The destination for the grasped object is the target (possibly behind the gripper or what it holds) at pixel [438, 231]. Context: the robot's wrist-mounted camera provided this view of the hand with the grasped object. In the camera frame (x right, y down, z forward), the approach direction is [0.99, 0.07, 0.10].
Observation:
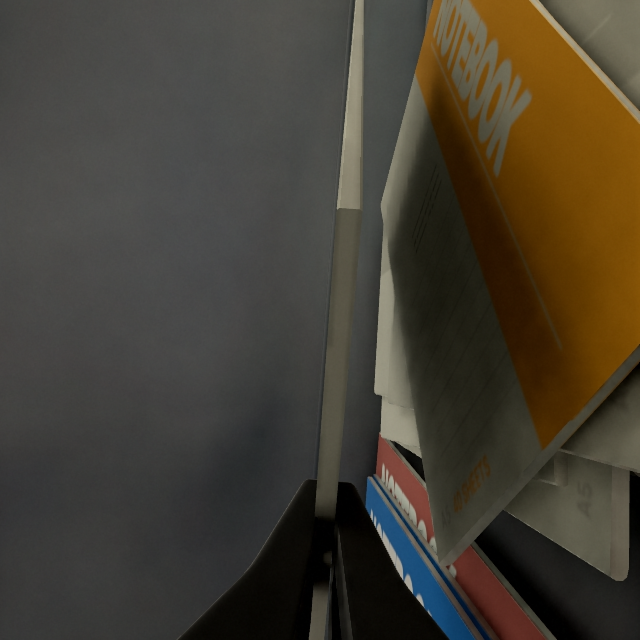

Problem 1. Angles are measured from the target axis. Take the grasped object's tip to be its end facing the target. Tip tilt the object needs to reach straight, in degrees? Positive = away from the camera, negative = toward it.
+8°
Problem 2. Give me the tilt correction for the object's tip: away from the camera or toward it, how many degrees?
Away from the camera, 8°
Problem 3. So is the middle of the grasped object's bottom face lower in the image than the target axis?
yes
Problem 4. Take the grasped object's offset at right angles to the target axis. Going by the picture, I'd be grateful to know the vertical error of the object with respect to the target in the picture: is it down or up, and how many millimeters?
Down, 12.9 mm
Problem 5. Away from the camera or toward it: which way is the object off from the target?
toward
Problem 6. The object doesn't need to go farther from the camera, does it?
Yes, it does.
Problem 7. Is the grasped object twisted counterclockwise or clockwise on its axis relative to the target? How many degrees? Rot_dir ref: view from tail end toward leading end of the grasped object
8° counterclockwise
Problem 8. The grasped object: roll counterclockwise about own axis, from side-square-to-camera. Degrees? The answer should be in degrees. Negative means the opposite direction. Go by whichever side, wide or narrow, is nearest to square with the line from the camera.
-32
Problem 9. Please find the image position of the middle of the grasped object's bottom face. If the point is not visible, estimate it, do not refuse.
(346, 261)
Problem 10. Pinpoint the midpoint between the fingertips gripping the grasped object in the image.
(327, 504)
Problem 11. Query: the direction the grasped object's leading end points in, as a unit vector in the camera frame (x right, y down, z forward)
[1.00, 0.06, -0.03]
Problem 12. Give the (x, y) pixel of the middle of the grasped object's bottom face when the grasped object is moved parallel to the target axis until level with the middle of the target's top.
(454, 269)
